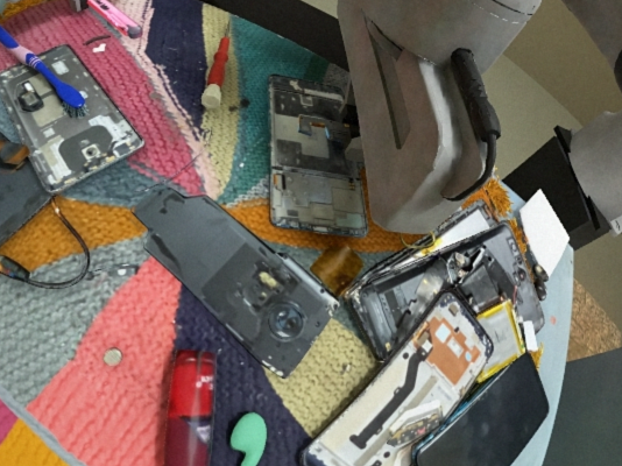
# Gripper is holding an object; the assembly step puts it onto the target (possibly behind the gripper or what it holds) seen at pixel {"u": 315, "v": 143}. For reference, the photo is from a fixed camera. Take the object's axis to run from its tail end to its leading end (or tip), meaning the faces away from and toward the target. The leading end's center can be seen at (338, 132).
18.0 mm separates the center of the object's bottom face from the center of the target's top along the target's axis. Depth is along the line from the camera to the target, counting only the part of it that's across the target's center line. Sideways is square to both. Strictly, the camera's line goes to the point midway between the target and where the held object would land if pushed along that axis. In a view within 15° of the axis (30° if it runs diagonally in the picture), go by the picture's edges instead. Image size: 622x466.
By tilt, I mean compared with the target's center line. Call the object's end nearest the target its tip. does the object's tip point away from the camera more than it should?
yes
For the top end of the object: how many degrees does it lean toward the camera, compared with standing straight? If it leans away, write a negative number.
+3°
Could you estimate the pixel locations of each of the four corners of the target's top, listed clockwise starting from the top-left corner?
(267, 72), (345, 88), (369, 237), (269, 225)
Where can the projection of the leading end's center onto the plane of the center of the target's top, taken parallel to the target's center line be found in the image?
(330, 146)
